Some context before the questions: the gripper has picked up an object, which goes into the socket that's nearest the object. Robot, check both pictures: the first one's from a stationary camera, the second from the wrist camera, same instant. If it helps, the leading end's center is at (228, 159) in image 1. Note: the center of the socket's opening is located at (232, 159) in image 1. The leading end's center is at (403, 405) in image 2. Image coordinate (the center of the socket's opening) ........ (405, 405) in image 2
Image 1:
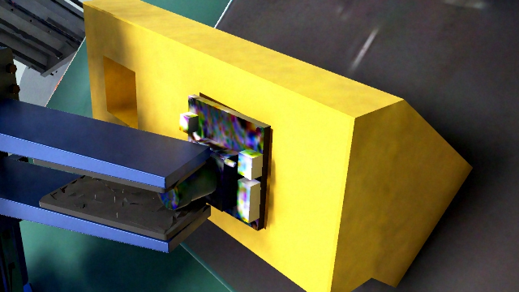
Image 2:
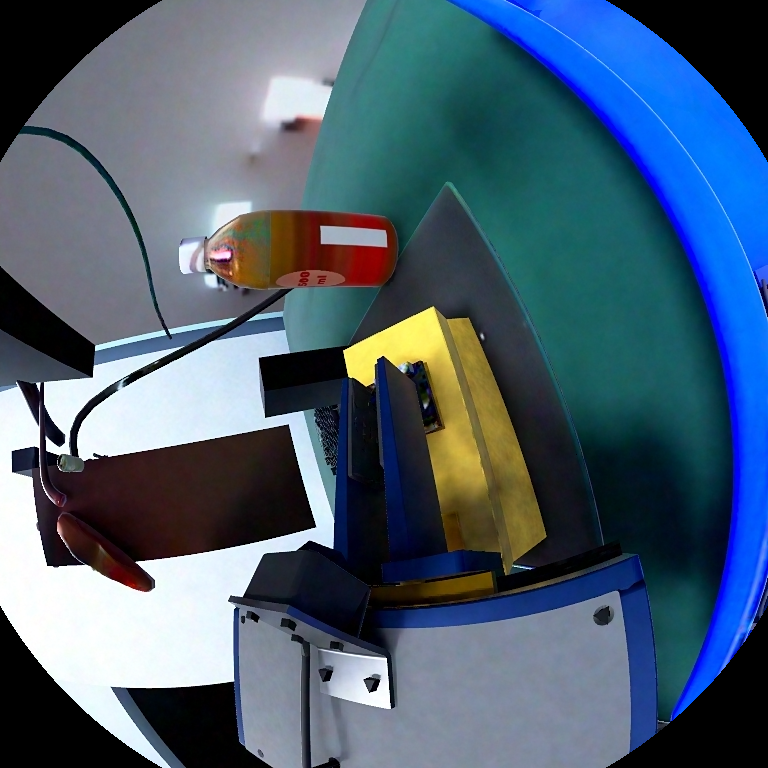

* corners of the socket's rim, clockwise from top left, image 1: (199, 91), (274, 129), (266, 230), (198, 184)
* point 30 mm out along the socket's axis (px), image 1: (160, 186)
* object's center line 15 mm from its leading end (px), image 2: (388, 402)
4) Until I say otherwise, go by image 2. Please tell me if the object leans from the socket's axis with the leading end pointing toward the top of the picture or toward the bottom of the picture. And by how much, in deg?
1° down
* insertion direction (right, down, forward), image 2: [0.51, 0.14, 0.85]
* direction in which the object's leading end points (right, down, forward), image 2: [0.55, 0.17, 0.82]
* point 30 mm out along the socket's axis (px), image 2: (376, 400)
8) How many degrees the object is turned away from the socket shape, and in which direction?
2° counterclockwise
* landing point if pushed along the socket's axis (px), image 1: (232, 158)
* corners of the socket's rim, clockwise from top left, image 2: (370, 384), (426, 361), (445, 428), (384, 447)
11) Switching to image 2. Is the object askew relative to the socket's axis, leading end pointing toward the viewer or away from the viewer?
toward
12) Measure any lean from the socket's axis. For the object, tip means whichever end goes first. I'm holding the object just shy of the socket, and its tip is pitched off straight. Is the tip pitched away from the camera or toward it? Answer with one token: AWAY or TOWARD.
TOWARD
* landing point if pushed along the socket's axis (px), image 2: (404, 405)
